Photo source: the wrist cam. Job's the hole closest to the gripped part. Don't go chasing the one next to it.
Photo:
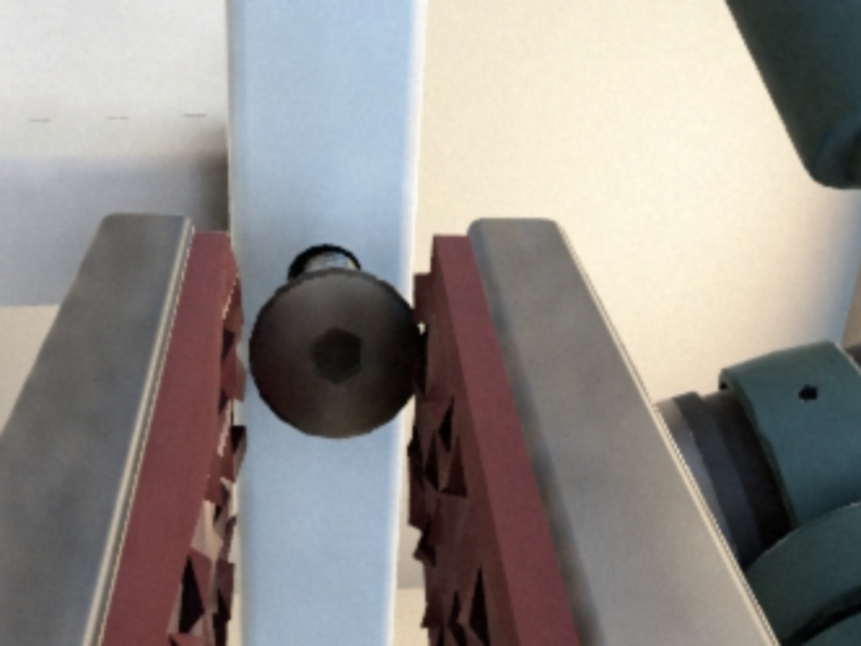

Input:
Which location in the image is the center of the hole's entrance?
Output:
(324, 278)

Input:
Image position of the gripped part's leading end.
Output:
(329, 280)

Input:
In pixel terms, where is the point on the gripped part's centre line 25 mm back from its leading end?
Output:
(336, 352)

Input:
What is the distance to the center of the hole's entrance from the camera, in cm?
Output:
10.3 cm

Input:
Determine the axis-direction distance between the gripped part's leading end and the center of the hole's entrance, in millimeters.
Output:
5.4 mm

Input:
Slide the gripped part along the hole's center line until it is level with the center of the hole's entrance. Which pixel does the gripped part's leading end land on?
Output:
(323, 250)

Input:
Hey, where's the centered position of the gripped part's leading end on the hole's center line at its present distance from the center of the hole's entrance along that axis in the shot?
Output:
(330, 309)

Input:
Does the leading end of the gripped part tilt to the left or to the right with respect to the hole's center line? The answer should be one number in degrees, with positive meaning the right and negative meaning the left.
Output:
1

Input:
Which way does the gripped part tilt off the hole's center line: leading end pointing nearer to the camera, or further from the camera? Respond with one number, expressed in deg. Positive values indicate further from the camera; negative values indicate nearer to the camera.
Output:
18

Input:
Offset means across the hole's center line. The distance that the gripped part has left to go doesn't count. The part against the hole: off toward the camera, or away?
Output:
toward the camera
